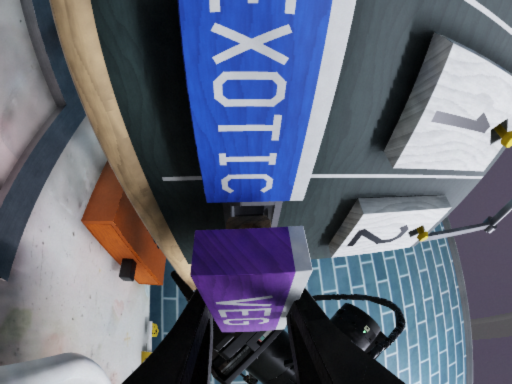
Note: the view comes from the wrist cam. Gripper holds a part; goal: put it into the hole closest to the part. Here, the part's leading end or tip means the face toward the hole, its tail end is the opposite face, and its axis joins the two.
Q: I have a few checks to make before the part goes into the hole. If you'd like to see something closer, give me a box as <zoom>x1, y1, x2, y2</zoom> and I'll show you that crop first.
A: <zoom>120, 150, 330, 360</zoom>
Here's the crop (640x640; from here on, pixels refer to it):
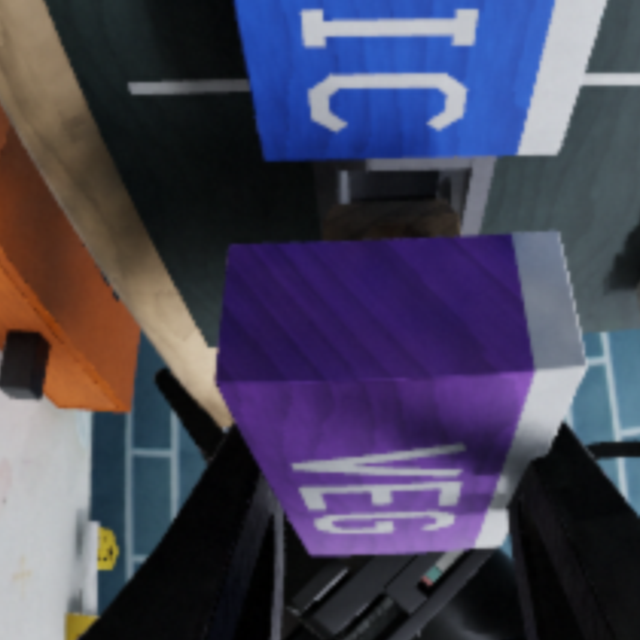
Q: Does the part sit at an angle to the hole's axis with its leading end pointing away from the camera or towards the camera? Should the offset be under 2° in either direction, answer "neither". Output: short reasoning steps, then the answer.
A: Leading end at (392, 275)
30 mm back along its center line: (402, 455)
If it were straight, that would be at (402, 462)
The difference has a component of 5.5 px towards the camera
At about 1.51 px/mm, that's 5.5 / 1.51 = 3.6 mm
Its tail end leans asin(3.6 / 30) = 7° that way, so its leading end points away from the camera
Answer: Away
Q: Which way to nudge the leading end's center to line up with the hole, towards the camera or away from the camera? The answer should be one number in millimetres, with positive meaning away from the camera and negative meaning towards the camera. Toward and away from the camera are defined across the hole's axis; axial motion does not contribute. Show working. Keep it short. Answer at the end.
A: Leading end at (392, 275), hole at (400, 238)
Gap along the axis ≈ 12.6 mm
Pushed straight in, it lands at (389, 207)
Its miss has a component of 31.8 px towards the camera
Scale that way ≈ 2.95 px/mm
Offset = 31.8 / 2.95 = 10.8 mm
Answer: 10.8
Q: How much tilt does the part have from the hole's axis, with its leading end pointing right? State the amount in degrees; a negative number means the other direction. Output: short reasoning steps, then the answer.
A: Leading end at (392, 275)
30 mm back along its center line: (402, 455)
If it were straight, that would be at (402, 462)
The difference has a component of 0.1 px right
At about 7.28 px/mm, that's 0.1 / 7.28 = 0.0 mm
Its tail end leans asin(0.0 / 30) = 0° that way
Answer: 0
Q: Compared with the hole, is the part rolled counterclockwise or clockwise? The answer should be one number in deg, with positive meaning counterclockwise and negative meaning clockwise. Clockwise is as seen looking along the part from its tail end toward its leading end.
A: 2
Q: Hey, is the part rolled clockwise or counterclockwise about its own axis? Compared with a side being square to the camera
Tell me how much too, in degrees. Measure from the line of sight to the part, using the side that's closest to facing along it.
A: 1° clockwise
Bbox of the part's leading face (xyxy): [331, 195, 449, 335]
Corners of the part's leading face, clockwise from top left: (331, 200), (449, 195), (440, 331), (348, 335)
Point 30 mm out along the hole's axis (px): (410, 400)
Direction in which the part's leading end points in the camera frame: [-0.06, -0.71, 0.71]
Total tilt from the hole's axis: 7°
